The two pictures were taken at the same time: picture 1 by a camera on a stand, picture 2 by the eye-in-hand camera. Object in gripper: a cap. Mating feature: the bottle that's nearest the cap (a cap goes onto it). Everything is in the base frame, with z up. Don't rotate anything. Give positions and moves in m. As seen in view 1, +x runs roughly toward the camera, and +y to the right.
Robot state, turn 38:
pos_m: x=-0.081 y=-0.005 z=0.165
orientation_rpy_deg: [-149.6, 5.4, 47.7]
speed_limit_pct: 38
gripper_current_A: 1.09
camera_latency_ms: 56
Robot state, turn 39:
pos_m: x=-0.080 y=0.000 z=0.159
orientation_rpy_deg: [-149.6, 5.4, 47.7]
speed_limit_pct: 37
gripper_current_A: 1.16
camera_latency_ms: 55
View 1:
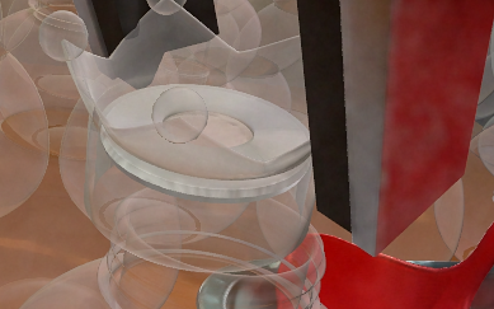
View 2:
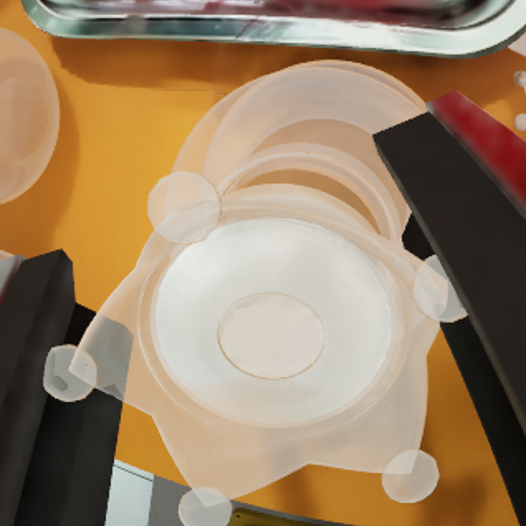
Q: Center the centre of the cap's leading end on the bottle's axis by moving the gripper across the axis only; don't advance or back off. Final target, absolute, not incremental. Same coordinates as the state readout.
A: x=-0.081 y=0.005 z=0.159

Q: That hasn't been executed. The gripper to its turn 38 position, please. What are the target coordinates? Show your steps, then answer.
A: Now at x=-0.080 y=0.000 z=0.159
Move by x=-0.001 y=-0.005 z=0.006
x: -0.080 - 0.001 = -0.081
y: 0.000 - 0.005 = -0.005
z: 0.159 + 0.006 = 0.165
Answer: x=-0.081 y=-0.005 z=0.165

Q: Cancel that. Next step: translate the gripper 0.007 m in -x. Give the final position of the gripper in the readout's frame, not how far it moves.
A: x=-0.087 y=0.000 z=0.159
